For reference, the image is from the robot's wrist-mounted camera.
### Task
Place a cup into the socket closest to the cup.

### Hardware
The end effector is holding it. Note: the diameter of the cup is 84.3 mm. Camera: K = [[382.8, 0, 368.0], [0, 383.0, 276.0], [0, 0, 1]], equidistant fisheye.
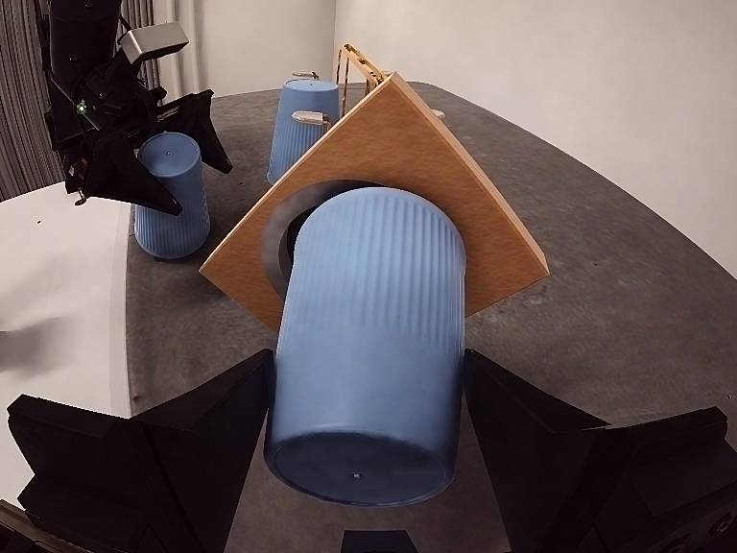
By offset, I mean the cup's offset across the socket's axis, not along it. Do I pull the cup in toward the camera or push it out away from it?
Push it out away from the camera, 15 mm.
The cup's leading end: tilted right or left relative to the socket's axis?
Left
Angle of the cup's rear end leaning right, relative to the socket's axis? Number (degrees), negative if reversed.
4
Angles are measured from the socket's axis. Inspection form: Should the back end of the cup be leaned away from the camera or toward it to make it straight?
The back end should be leaned 5° away from the camera.
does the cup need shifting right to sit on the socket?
no
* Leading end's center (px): (379, 266)
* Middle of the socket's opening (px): (356, 272)
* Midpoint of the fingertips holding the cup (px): (369, 366)
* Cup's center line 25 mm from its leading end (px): (376, 299)
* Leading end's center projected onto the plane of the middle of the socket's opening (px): (381, 256)
